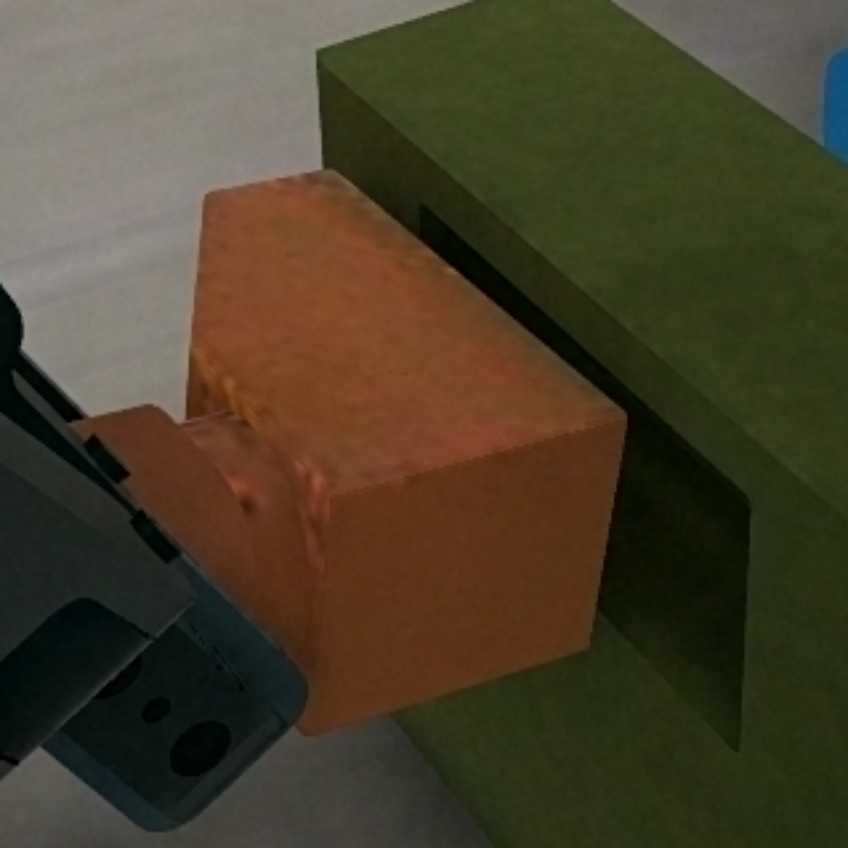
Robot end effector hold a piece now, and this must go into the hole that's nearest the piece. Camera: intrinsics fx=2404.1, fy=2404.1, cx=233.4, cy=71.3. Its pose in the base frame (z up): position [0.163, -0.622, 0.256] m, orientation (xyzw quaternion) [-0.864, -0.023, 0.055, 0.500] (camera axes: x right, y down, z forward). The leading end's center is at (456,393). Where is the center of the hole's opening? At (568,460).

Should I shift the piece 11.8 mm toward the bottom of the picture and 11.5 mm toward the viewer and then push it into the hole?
Not yet. Swing the piece's tail end 5.4° toward the bottom of the picture and 8.4° away from the viewer, pivoting on its leading end. Then make that move, and push it straight in.
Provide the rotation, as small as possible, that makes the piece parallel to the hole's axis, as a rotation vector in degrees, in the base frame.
[5, -8, -2]
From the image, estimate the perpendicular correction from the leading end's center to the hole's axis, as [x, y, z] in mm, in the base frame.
[8.8, -13.9, -0.8]
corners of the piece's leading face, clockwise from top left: (334,164), (633,413), (592,652), (312,378)
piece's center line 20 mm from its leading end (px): (310,430)
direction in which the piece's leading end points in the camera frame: [0.87, -0.15, 0.47]
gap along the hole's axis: 4.9 mm
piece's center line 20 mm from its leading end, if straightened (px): (306,450)
